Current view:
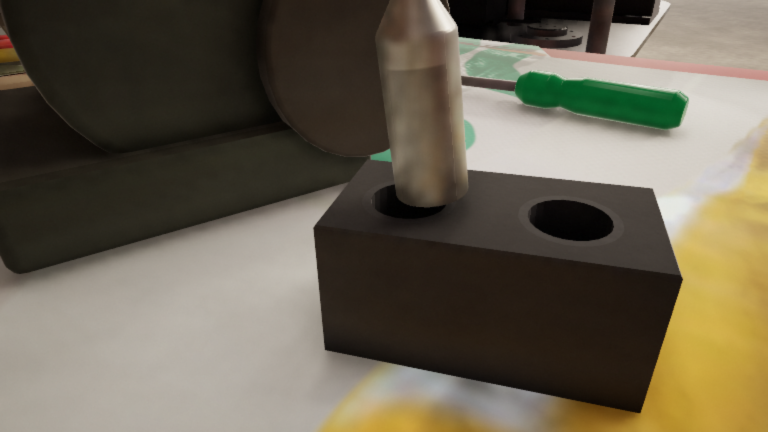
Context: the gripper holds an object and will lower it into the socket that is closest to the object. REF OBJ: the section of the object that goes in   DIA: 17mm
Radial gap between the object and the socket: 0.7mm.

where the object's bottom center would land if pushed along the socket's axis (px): (431, 202)
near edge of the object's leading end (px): (432, 208)
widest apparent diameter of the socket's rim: 76 px
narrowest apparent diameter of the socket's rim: 36 px
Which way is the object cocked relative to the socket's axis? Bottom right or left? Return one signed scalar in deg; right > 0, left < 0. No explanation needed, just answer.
7
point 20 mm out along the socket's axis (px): (409, 119)
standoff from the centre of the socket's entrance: 0.0029 m
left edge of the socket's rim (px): (370, 199)
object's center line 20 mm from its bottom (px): (423, 108)
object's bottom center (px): (432, 191)
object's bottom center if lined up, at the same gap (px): (409, 189)
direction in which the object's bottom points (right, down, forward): [0.13, 0.87, 0.47]
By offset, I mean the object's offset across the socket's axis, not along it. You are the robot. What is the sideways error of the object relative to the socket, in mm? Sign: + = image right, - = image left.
+5.4 mm
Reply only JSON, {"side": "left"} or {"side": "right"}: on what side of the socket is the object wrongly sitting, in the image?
{"side": "right"}
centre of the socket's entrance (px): (408, 199)
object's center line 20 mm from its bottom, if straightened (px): (434, 108)
